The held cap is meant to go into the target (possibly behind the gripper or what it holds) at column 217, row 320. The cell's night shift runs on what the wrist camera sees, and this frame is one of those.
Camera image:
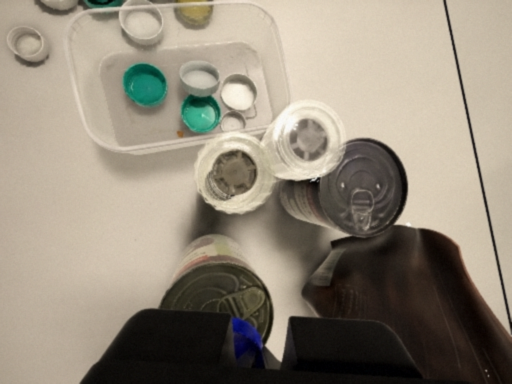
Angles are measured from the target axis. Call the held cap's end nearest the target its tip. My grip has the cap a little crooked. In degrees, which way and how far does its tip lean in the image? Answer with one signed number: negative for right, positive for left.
-14°

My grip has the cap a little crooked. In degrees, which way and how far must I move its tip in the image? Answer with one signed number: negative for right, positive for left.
14°

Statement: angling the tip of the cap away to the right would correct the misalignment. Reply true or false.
false

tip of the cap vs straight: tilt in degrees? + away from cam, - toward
-10°

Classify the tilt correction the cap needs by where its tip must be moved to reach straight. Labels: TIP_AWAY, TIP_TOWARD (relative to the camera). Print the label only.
TIP_AWAY

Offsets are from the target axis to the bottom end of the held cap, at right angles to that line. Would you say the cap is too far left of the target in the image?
No

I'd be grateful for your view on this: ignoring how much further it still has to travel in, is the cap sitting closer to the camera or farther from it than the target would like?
farther

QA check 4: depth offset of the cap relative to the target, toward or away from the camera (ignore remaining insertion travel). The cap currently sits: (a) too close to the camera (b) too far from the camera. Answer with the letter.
b
